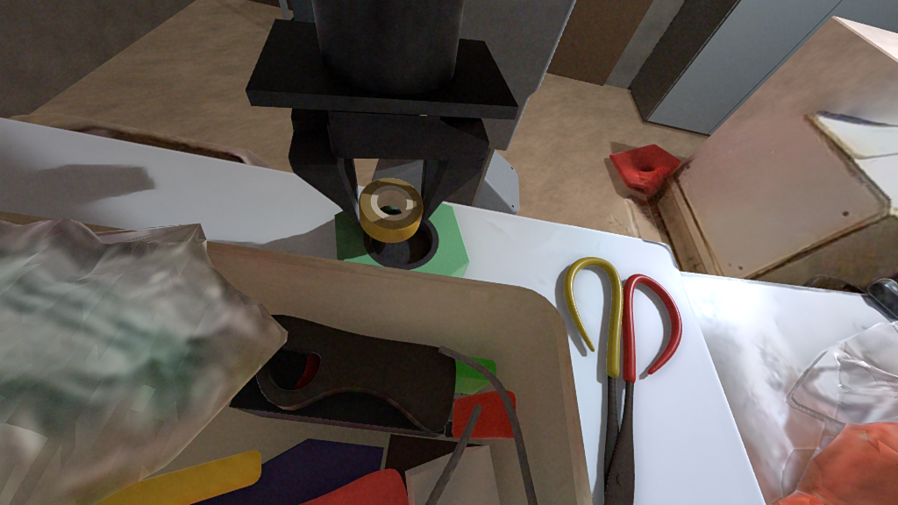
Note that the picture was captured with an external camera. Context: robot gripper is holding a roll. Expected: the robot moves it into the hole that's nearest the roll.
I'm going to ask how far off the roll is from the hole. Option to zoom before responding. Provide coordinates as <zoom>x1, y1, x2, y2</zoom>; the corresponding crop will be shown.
<zoom>330, 160, 500, 330</zoom>
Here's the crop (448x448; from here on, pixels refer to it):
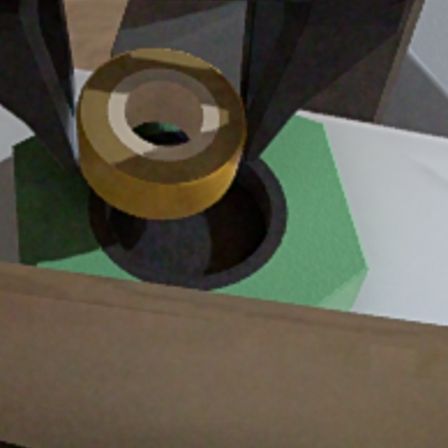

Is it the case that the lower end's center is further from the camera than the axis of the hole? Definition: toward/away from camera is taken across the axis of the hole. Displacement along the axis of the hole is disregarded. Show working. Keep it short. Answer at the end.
Lower end at (158, 152), hole at (190, 205)
Gap along the axis ≈ 5.7 mm
Pushed straight in, it lands at (158, 164)
Its miss has a component of 39.1 px further from the camera
Scale that way ≈ 2.91 px/mm
Offset = 39.1 / 2.91 = 13.4 mm
=> Yes

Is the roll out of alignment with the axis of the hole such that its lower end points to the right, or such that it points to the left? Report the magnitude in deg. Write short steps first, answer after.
Lower end at (158, 152)
10 mm back along its center line: (161, 131)
If it were straight, that would be at (159, 128)
The difference has a component of 2.8 px to the right
At about 3.87 px/mm, that's 2.8 / 3.87 = 0.7 mm
Its top leans asin(0.7 / 10) = 4° that way, so its lower end points to the left
=> Left, 4°

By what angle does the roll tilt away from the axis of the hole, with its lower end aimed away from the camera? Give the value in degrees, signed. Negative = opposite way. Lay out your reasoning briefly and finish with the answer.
Lower end at (158, 152)
10 mm back along its center line: (161, 131)
If it were straight, that would be at (159, 128)
The difference has a component of 3.4 px nearer to the camera
At about 2.92 px/mm, that's 3.4 / 2.92 = 1.2 mm
Its top leans asin(1.2 / 10) = 7° that way, so its lower end points further from the camera
=> 7
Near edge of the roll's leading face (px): (153, 221)
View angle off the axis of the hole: 35°
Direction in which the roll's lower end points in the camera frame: [-0.25, 0.43, 0.87]
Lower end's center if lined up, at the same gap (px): (191, 193)
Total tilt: 8°
